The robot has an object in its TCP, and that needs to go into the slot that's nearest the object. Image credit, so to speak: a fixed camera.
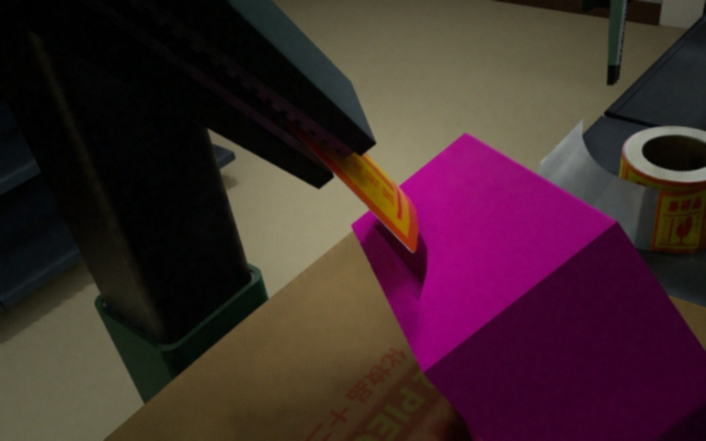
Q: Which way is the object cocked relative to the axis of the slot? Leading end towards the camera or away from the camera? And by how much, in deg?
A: away, 2.5 degrees

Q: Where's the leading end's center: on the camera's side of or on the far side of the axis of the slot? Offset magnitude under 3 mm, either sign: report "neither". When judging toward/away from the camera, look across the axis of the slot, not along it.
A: far side

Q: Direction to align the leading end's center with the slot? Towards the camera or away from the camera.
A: towards

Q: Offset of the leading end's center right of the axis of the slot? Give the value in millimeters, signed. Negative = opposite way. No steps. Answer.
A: 4.7

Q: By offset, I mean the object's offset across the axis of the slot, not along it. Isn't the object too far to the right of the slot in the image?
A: Yes

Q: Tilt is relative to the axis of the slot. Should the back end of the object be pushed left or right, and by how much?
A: Right, 4.2°
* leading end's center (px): (399, 208)
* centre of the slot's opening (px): (406, 246)
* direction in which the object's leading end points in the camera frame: [0.66, 0.66, 0.36]
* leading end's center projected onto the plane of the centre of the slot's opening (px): (412, 225)
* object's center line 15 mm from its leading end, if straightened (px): (364, 165)
